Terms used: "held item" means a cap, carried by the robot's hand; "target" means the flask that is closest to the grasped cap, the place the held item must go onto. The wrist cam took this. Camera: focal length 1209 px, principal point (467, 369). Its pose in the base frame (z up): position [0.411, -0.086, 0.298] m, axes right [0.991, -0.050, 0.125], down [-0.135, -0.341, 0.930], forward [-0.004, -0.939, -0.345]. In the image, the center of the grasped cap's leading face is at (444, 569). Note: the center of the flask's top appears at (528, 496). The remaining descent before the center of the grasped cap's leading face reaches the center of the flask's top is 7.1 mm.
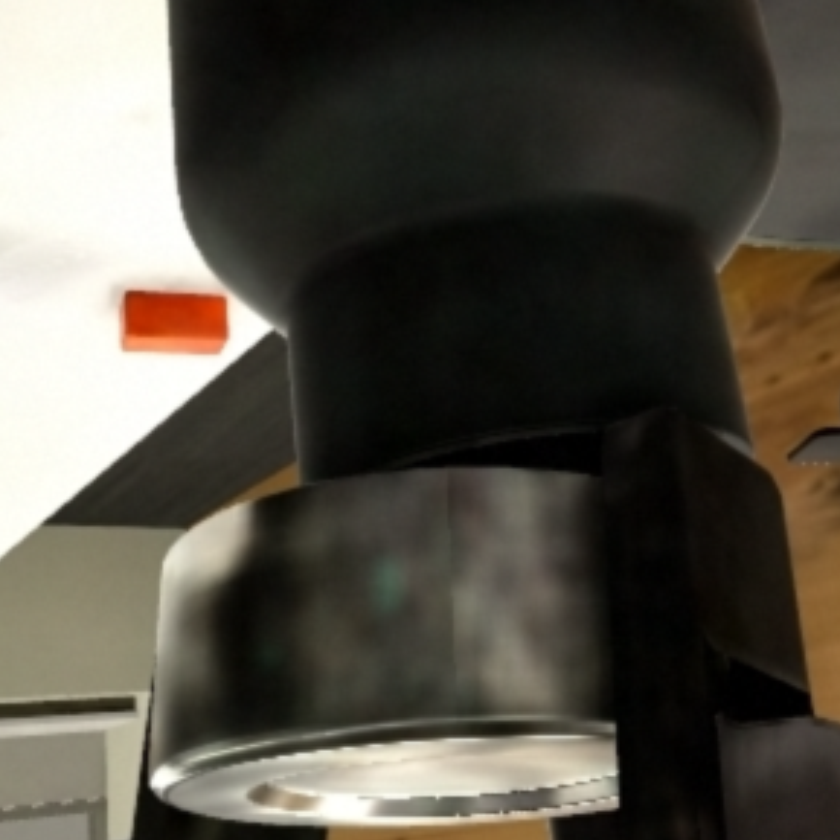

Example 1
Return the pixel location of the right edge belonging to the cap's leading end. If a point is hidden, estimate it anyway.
(719, 551)
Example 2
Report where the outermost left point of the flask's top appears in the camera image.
(302, 526)
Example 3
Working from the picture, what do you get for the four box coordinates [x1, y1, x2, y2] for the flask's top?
[301, 421, 757, 550]
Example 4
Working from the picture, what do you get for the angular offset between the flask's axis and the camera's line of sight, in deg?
76°
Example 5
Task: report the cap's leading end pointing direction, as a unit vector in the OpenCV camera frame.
[-0.05, -0.89, 0.45]
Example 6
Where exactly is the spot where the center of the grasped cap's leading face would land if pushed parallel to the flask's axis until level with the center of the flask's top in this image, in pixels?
(436, 502)
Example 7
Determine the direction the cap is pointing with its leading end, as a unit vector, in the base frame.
[0.07, -0.12, -0.99]
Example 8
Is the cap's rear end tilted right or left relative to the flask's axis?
left
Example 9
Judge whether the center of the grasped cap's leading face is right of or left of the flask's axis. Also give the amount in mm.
left, 9.8 mm
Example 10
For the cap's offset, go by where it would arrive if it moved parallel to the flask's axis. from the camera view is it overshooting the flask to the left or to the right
to the left
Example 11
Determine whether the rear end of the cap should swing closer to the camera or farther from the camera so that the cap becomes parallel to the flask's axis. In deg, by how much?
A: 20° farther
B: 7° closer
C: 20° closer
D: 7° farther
D
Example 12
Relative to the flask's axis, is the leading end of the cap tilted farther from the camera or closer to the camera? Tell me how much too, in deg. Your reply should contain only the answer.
farther, 7°
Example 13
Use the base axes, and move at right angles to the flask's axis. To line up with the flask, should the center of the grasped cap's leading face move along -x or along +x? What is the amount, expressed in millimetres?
+x, 9.8 mm
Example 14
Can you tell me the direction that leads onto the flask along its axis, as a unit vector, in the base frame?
[0.00, 0.00, -1.00]
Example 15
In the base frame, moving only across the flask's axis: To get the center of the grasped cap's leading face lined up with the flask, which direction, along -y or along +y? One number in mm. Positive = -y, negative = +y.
2.7
